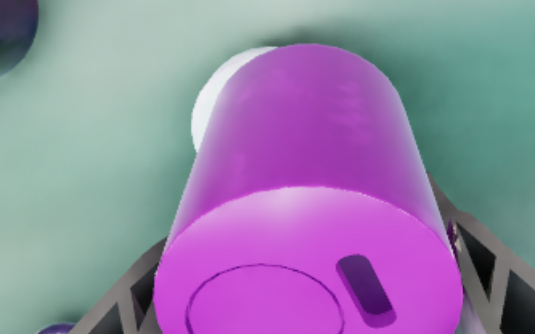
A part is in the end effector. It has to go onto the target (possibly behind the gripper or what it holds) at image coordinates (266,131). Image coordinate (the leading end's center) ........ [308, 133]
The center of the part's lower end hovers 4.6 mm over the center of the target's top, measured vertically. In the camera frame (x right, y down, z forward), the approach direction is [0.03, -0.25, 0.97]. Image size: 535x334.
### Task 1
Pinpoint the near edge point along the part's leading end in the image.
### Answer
[327, 43]
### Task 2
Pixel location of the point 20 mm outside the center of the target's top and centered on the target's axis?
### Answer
[249, 191]
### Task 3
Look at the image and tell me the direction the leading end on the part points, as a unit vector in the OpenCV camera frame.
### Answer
[0.01, -0.43, 0.90]
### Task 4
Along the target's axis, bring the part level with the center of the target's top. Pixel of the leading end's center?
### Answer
[308, 122]
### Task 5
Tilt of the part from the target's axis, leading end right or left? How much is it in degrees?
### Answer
left, 3.0 degrees
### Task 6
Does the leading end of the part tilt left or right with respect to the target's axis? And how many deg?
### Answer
left, 3.0 degrees
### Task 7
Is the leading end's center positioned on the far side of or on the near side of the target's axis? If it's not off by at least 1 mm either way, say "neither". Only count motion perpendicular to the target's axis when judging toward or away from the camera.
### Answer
near side
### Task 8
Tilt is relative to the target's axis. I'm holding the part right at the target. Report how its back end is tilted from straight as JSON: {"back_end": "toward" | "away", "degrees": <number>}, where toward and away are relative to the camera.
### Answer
{"back_end": "away", "degrees": 11.0}
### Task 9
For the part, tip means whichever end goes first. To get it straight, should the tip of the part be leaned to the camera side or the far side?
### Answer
Lean it 11.0° to the far side.
